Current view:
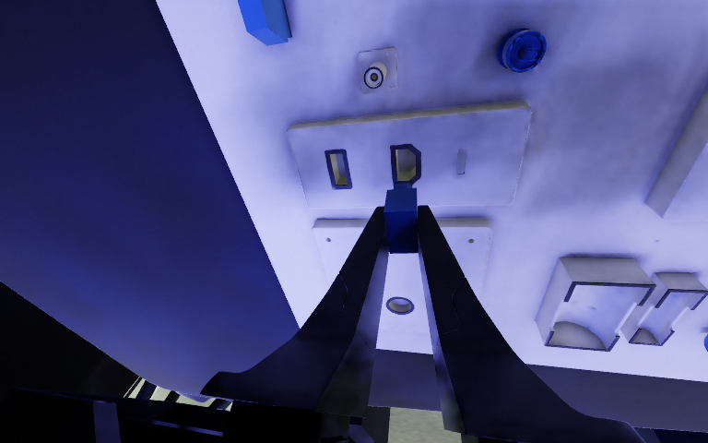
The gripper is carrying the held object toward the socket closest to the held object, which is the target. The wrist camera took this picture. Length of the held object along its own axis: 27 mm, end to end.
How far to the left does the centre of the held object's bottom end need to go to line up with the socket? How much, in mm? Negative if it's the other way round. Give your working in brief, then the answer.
Leading end at (404, 196), socket at (406, 165)
Gap along the axis ≈ 26.3 mm
Pushed straight in, it lands at (406, 170)
Its miss has a component of 1.0 px to the right
Scale that way ≈ 1.92 px/mm
Offset = 1.0 / 1.92 = 0.5 mm
=> 0.5
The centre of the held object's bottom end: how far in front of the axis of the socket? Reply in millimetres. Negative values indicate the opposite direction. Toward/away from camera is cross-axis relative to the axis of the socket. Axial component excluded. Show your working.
Leading end at (404, 196), socket at (406, 165)
Gap along the axis ≈ 26.3 mm
Pushed straight in, it lands at (406, 170)
Its miss has a component of 5.0 px away from the viewer
Scale that way ≈ 1.74 px/mm
Offset = 5.0 / 1.74 = 2.9 mm
=> -2.9
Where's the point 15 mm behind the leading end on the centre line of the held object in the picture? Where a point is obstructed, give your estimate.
(403, 215)
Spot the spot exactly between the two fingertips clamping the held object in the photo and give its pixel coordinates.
(399, 213)
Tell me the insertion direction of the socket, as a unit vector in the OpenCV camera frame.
[0.19, -0.59, 0.78]
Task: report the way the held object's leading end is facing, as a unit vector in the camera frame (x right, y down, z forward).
[0.17, -0.60, 0.78]
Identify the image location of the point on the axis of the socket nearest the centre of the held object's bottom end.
(403, 191)
